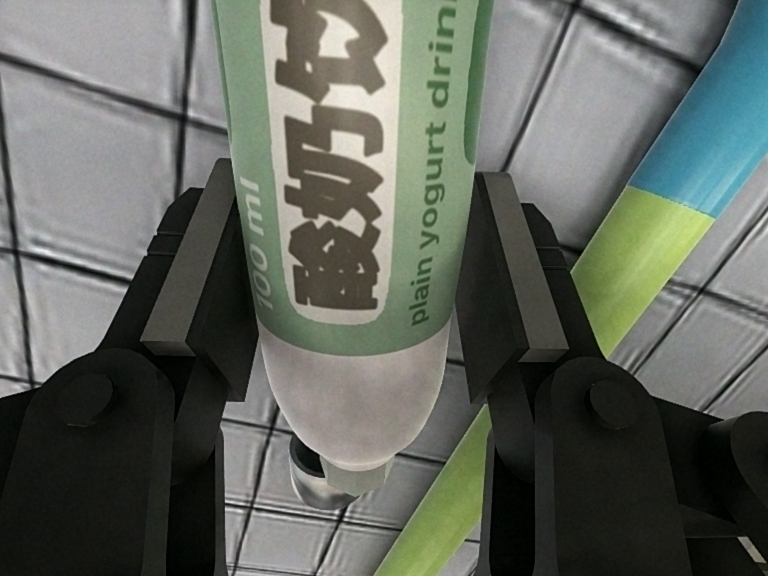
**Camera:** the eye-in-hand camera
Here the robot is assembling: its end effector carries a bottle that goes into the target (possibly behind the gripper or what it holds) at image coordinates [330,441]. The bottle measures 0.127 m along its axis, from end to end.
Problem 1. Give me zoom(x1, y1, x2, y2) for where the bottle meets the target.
zoom(190, 120, 610, 540)
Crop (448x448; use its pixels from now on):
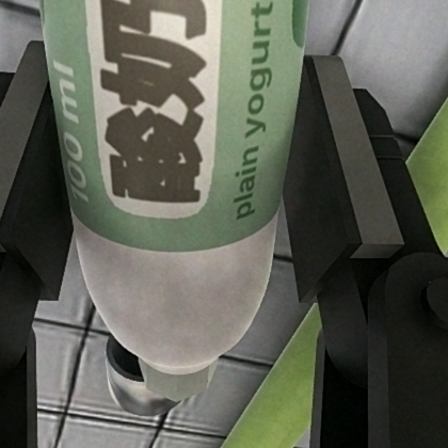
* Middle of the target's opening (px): [150, 343]
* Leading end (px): [178, 362]
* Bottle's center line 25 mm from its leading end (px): [179, 293]
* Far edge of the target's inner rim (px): [150, 314]
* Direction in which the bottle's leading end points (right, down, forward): [-0.05, 0.86, 0.51]
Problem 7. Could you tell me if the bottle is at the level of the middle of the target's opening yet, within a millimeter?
No
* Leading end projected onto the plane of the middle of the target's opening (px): [178, 378]
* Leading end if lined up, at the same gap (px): [149, 328]
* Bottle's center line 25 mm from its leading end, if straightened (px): [177, 288]
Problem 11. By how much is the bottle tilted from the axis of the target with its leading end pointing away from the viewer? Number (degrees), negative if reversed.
4
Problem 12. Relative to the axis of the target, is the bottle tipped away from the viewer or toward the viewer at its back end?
Toward
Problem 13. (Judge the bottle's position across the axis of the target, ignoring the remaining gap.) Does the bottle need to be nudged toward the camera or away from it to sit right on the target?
Away from it
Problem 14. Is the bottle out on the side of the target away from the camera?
No
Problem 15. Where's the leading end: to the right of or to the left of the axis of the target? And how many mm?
7.4 mm right
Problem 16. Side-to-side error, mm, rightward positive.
7.4 mm
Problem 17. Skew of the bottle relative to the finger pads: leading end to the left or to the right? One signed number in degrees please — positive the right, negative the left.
1
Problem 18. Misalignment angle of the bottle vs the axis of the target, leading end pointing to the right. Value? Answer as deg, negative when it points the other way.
0
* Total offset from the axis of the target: 13.9 mm
